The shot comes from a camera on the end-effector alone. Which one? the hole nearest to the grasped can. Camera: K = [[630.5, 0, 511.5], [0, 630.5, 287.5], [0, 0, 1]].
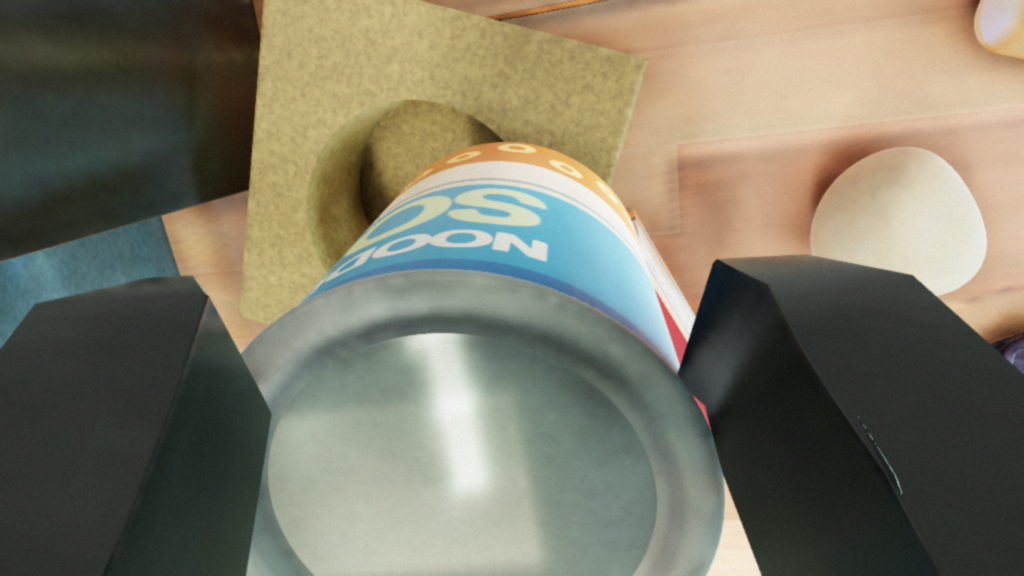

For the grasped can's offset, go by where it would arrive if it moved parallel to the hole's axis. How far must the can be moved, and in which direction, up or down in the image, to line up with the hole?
6.3 mm up
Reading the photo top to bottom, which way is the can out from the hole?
Toward the bottom
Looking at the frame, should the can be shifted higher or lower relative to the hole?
Higher
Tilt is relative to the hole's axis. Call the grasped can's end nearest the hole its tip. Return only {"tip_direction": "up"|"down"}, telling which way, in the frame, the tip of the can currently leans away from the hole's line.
{"tip_direction": "up"}
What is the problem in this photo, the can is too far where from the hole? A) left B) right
B
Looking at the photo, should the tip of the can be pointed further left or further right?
It should be pointed further right.
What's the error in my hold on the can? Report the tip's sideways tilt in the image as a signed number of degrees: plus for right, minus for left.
-4°
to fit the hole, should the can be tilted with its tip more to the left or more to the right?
right
